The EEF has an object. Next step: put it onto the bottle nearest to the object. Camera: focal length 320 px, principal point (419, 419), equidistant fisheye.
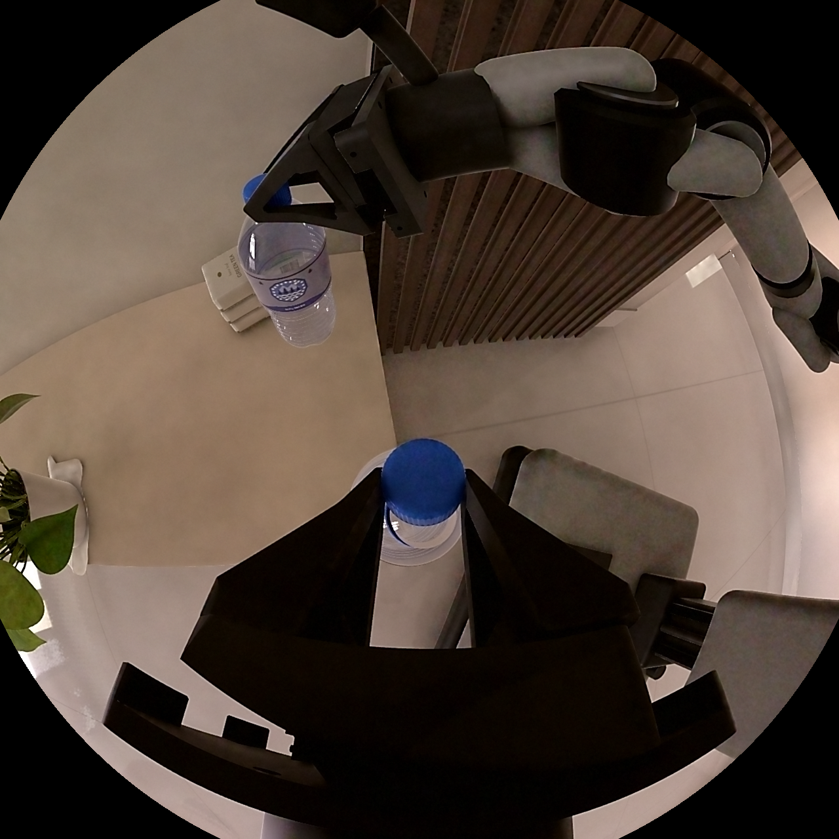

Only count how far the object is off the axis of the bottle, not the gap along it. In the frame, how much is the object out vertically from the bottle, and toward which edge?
12 mm, toward the top edge
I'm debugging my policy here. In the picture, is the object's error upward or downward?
Upward
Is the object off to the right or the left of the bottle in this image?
The left
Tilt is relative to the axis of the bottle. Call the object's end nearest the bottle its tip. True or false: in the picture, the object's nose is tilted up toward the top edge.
False
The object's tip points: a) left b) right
b
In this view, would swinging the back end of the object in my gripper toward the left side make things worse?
Yes
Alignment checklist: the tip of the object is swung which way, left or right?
right
